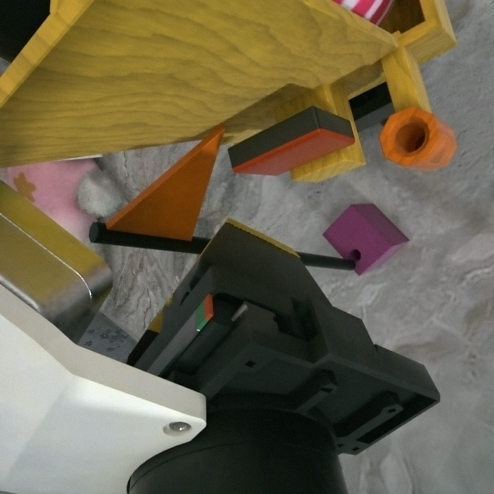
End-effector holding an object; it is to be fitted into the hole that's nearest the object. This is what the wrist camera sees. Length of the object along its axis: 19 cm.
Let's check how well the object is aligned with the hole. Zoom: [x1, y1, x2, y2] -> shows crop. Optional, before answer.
[290, 210, 390, 310]
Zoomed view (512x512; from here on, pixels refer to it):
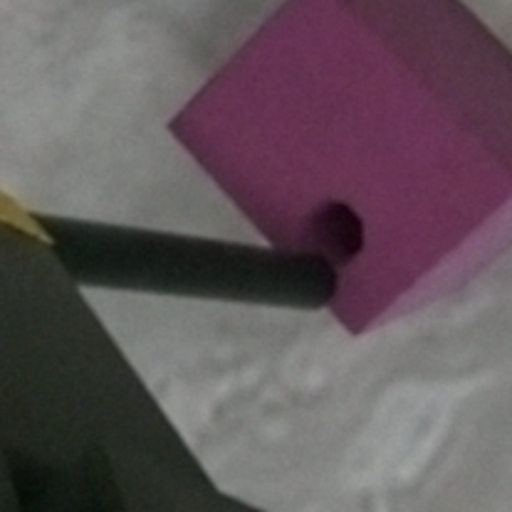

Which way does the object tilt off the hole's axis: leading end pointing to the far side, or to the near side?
Near side

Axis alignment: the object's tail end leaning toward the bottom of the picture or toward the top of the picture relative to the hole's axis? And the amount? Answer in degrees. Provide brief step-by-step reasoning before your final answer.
Leading end at (317, 283)
50 mm back along its center line: (110, 256)
If it were straight, that would be at (161, 341)
The difference has a component of 97.6 px toward the top of the picture
At about 8.25 px/mm, that's 97.6 / 8.25 = 11.8 mm
Its tail end leans asin(11.8 / 50) = 14° that way, so its leading end points toward the bottom of the picture
Answer: Up, 14°

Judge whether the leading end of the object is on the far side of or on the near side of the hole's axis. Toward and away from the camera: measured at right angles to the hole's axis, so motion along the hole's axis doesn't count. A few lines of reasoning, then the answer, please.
Leading end at (317, 283), hole at (331, 233)
Gap along the axis ≈ 1.0 mm
Pushed straight in, it lands at (320, 282)
Its miss has a component of 28.1 px to the far side
Scale that way ≈ 6.77 px/mm
Offset = 28.1 / 6.77 = 4.2 mm
Answer: Far side

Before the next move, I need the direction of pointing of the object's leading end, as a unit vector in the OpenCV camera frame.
[0.70, 0.10, 0.71]
